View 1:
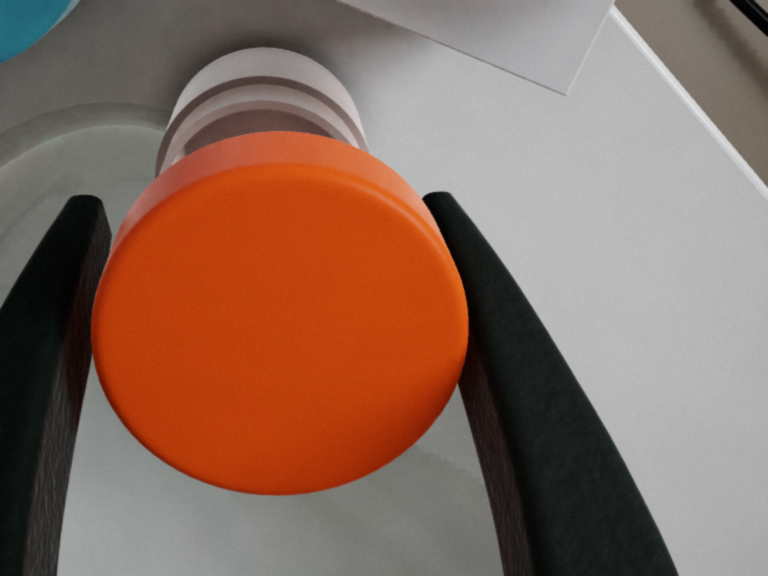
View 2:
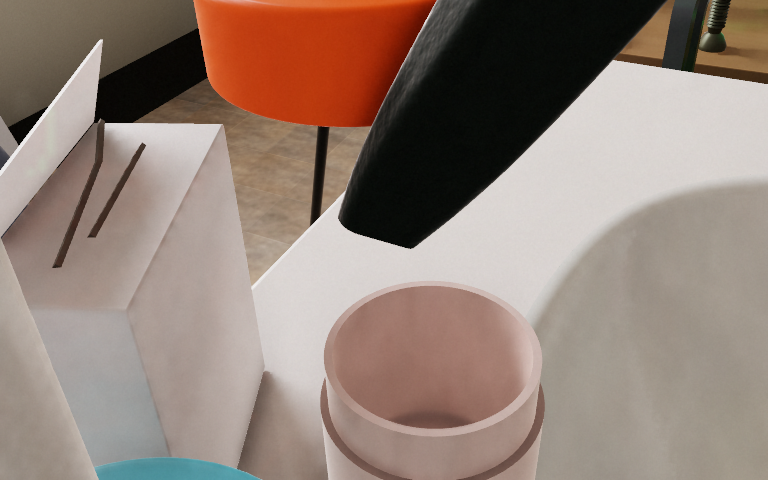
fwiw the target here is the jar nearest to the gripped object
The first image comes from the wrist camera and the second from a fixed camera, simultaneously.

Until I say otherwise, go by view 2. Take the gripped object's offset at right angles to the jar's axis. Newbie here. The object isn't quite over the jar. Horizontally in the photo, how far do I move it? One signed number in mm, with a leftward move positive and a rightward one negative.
-12.6 mm
